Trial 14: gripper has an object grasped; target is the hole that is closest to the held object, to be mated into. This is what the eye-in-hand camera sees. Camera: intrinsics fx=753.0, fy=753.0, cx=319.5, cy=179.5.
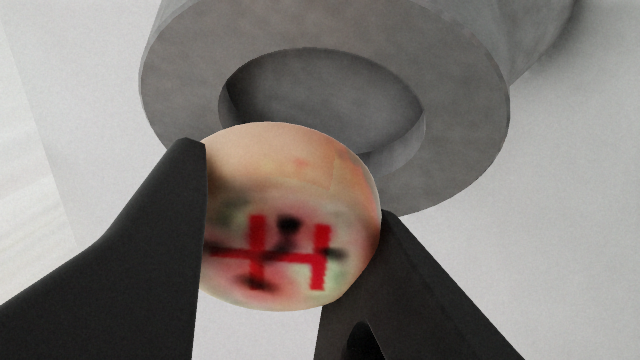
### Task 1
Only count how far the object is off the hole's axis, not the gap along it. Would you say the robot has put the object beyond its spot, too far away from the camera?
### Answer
No

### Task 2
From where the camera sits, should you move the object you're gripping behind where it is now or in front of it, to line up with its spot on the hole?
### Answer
Behind

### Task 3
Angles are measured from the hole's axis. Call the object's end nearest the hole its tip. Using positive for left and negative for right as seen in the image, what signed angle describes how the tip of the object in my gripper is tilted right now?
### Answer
3°

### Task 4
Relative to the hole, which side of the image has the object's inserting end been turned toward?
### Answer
Left

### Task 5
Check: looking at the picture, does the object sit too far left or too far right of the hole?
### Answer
Too far left

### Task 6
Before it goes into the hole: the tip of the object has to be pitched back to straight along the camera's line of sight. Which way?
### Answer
Toward the lens
